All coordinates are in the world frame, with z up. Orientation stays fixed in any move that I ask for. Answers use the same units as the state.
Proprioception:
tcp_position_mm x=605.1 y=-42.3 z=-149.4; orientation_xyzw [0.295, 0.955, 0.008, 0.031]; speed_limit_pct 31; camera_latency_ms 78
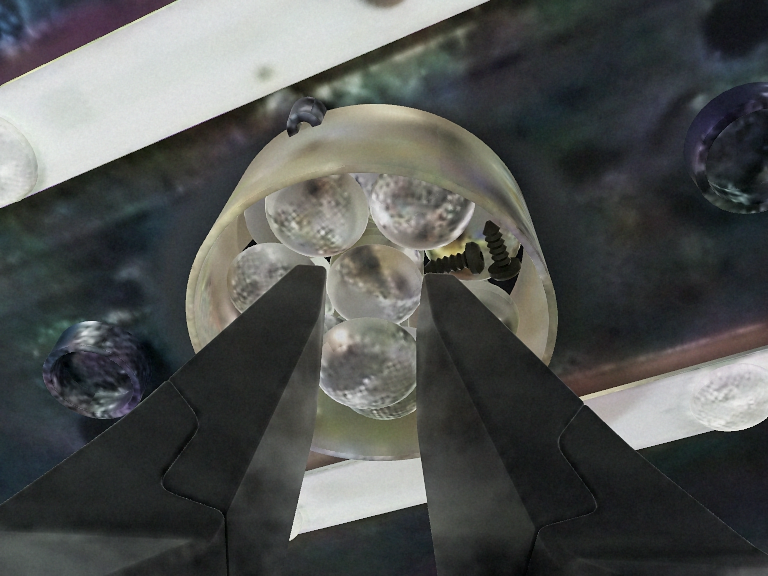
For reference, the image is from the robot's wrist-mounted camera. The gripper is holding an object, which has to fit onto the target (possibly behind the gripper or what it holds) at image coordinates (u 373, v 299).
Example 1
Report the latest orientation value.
[0.295, 0.955, 0.008, 0.031]
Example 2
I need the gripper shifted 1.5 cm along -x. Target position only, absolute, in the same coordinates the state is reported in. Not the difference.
x=590.1 y=-42.3 z=-149.4
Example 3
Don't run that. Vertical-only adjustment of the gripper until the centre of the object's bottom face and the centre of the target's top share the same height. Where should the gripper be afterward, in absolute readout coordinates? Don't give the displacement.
x=605.1 y=-42.3 z=-163.5
